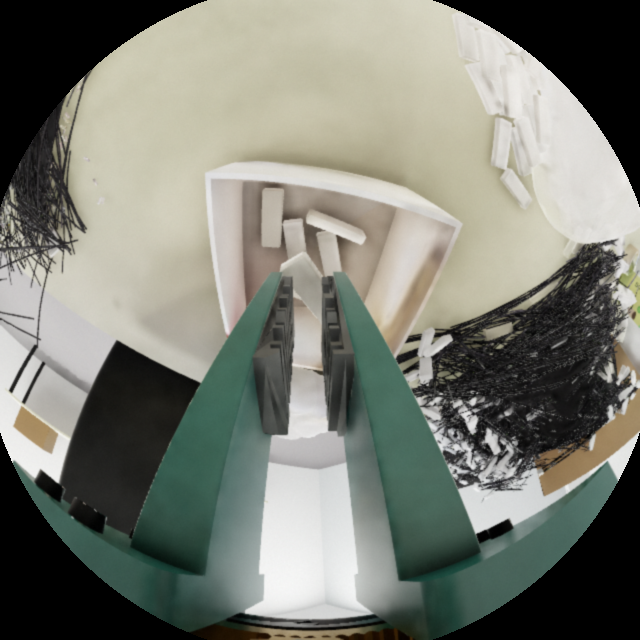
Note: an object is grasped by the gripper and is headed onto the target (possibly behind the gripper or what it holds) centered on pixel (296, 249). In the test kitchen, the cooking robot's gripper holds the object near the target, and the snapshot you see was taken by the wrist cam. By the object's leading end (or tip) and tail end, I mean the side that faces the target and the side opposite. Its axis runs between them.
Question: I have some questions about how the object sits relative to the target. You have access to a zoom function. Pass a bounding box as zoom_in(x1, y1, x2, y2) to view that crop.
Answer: zoom_in(240, 170, 420, 350)
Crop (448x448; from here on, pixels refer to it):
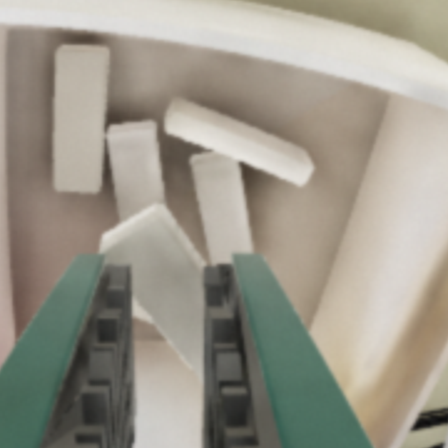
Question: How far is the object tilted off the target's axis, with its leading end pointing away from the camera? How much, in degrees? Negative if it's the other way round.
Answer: 2
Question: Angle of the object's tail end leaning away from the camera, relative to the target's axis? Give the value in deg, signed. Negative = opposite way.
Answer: -2
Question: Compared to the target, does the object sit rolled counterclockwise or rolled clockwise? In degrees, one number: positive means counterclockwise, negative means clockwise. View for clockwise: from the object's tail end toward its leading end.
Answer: 26
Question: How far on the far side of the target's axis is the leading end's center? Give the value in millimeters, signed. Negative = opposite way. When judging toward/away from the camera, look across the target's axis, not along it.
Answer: -5.5
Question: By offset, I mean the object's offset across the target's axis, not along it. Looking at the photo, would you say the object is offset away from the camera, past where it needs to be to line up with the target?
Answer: No
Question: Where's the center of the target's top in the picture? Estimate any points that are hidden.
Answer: (139, 197)
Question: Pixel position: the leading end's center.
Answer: (189, 297)
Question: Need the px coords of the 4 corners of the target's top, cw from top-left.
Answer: (104, 132), (155, 126), (170, 256), (126, 260)
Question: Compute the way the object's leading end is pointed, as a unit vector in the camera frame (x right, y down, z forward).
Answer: [-0.04, -0.65, 0.76]
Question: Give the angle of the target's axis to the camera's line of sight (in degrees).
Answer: 26°
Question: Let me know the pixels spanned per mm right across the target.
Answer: 4.5
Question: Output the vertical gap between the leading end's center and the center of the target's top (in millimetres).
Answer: 46.3 mm
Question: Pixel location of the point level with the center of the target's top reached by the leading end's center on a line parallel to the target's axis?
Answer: (183, 175)
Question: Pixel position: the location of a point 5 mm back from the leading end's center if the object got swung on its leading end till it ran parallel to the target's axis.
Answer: (191, 317)
